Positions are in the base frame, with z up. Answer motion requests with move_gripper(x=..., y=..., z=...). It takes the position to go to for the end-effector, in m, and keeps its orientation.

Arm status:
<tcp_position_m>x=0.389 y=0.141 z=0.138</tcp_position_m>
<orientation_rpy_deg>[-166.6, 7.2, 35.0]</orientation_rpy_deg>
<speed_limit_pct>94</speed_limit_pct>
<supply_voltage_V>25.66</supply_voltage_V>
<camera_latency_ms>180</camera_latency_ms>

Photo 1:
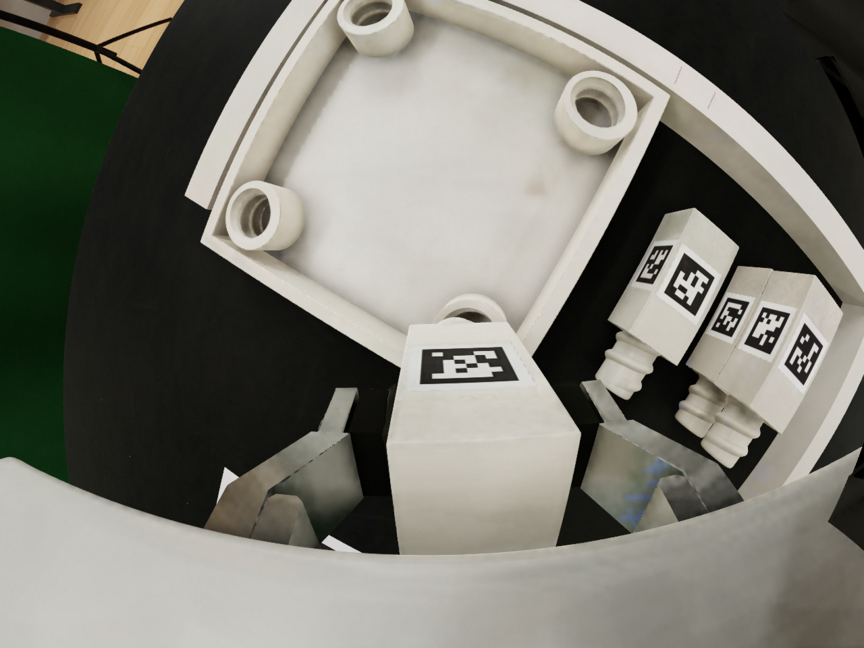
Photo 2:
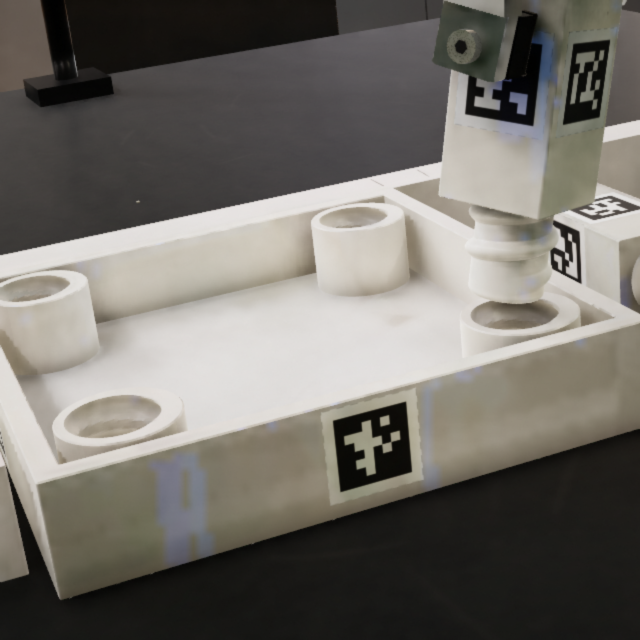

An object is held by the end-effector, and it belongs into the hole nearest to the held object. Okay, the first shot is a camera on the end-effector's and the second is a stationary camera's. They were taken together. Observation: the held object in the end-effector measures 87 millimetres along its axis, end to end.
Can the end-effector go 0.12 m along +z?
move_gripper(x=0.389, y=0.141, z=0.258)
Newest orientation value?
[-166.6, 7.2, 35.0]
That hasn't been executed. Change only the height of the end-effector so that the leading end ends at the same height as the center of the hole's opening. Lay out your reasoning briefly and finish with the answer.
Now at x=0.389 y=0.141 z=0.138
Move by x=0.000 y=0.000 z=-0.007
x: 0.389 + 0.000 = 0.389
y: 0.141 + 0.000 = 0.141
z: 0.138 - 0.007 = 0.131
Answer: move_gripper(x=0.389, y=0.141, z=0.131)
